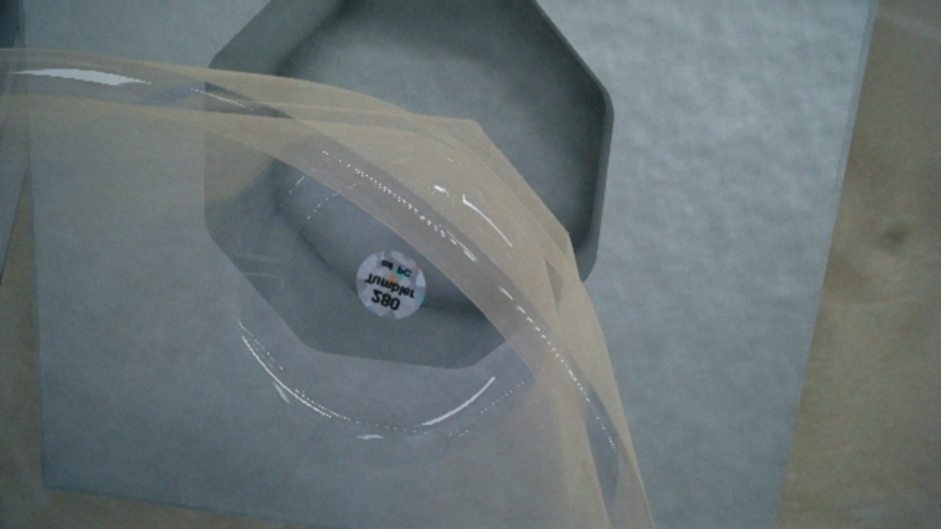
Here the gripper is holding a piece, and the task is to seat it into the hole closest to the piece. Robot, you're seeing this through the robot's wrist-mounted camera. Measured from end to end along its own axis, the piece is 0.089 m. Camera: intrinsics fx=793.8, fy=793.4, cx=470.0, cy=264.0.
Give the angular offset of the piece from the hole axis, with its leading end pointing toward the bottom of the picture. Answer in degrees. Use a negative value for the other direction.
-3
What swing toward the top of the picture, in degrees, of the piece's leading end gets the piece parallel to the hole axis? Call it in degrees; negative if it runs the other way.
-3
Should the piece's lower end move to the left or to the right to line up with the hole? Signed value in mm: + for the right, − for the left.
0.7
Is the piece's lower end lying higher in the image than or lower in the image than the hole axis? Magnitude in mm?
19.6 mm lower
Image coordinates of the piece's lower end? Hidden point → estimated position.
(395,280)
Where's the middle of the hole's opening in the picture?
(399,169)
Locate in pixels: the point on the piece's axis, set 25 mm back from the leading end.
(354,328)
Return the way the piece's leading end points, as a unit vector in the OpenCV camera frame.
[0.16, -0.27, 0.95]
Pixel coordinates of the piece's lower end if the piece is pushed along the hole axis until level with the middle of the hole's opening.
(398,276)
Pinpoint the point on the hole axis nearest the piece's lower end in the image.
(396,171)
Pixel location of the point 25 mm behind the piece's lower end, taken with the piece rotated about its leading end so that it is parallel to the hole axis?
(359,320)
